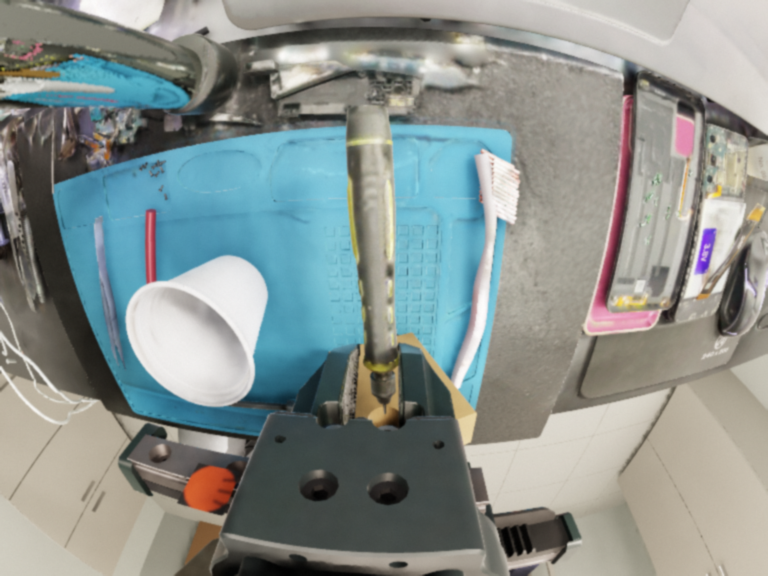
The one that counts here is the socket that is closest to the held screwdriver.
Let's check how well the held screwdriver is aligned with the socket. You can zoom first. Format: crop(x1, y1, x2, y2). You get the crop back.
crop(340, 360, 460, 480)
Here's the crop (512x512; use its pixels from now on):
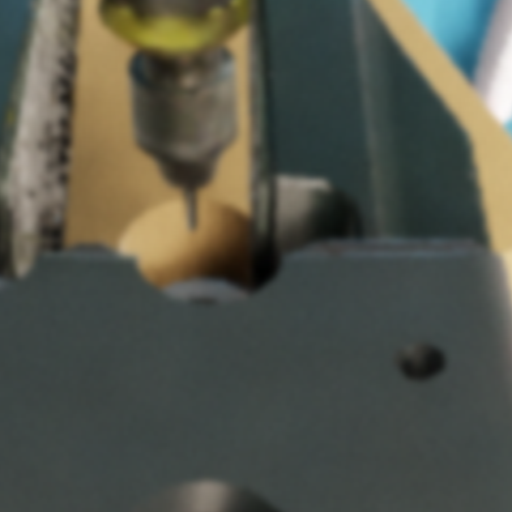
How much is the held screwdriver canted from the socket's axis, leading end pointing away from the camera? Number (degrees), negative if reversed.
-8
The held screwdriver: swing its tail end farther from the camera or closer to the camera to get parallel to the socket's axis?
Closer
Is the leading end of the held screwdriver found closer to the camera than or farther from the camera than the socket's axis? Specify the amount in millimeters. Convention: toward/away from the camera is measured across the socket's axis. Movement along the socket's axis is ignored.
Closer, 0.2 mm
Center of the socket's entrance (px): (192, 250)
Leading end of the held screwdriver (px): (192, 229)
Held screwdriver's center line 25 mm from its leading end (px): (179, 29)
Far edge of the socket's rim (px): (189, 198)
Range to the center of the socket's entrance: 15.4 cm
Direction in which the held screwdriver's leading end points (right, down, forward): [0.05, 0.95, 0.31]
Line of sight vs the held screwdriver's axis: 50°
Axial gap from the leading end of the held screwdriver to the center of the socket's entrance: 3.6 mm
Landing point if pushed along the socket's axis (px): (193, 251)
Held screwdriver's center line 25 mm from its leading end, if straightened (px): (181, 50)
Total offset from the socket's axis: 0.2 mm
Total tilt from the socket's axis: 8°
